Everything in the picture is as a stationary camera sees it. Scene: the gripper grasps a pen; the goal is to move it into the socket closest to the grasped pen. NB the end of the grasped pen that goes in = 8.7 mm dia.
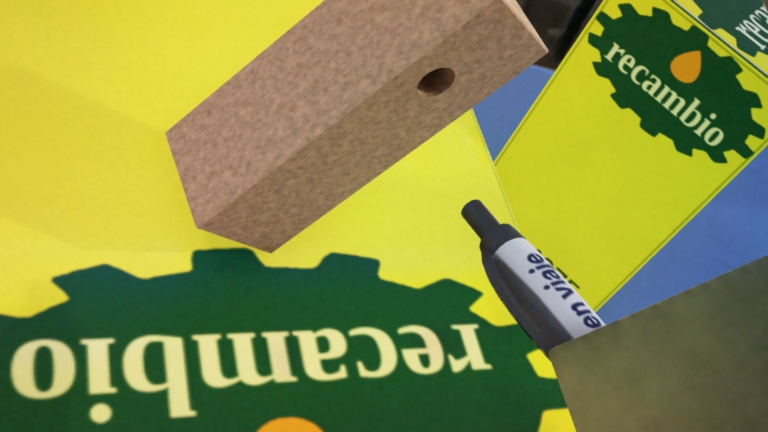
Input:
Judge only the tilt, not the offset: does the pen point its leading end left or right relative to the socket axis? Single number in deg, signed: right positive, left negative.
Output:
-10
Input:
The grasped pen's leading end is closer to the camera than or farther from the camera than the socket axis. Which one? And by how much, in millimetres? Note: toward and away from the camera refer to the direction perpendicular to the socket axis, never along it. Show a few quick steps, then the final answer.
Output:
Leading end at [471, 208], socket at [436, 82]
Gap along the axis ≈ 28.8 mm
Pushed straight in, it lands at [419, 109]
Its miss has a component of 15.4 px farther from the camera
Scale that way ≈ 2.48 px/mm
Offset = 15.4 / 2.48 = 6.2 mm
Answer: 6.2 mm farther
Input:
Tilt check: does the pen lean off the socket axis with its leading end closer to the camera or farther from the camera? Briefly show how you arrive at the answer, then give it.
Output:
If it were straight, the pen would be seen about 64° from end-on
It's seen about 54° from end-on
Its tail end leans 64 - 54 = 10° closer to the camera, so its leading end points farther from the camera
Answer: Farther
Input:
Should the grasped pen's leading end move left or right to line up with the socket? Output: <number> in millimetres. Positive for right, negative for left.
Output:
6.2
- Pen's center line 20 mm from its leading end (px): [523, 271]
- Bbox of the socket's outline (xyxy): [416, 67, 455, 97]
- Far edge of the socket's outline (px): [441, 93]
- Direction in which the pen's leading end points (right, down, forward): [-0.46, -0.63, 0.63]
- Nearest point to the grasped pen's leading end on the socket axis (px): [491, 183]
